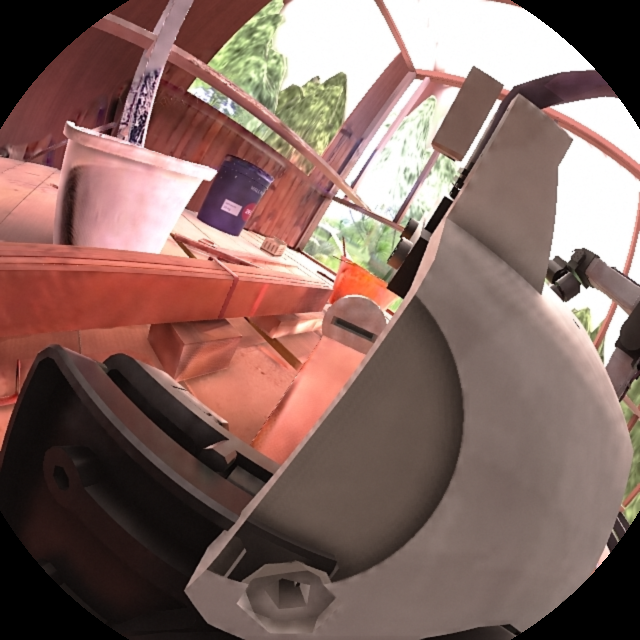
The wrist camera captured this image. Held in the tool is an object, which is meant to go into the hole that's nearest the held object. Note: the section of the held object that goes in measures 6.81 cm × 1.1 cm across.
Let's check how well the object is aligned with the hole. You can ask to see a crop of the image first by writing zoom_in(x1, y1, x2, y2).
zoom_in(270, 270, 420, 420)
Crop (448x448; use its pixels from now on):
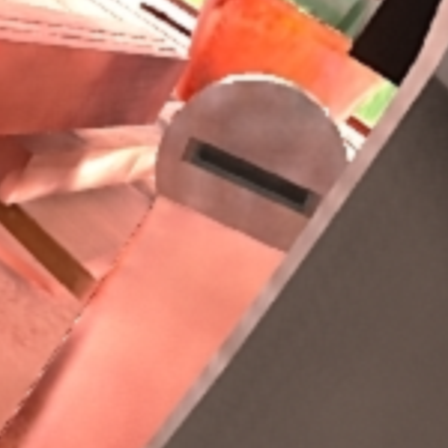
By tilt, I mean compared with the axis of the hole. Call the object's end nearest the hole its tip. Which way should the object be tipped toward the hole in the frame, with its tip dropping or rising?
dropping
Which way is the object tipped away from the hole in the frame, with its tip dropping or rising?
rising
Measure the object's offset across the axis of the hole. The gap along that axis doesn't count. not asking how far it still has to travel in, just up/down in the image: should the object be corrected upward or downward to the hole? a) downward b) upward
a
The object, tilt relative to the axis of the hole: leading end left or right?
right
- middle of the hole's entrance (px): (251,177)
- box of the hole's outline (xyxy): [189, 141, 313, 213]
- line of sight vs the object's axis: 23°
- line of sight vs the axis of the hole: 14°
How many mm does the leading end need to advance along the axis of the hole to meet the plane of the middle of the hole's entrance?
Hard to tell from nearly end-on: probably 135 to 178 mm. A side view would settle it.
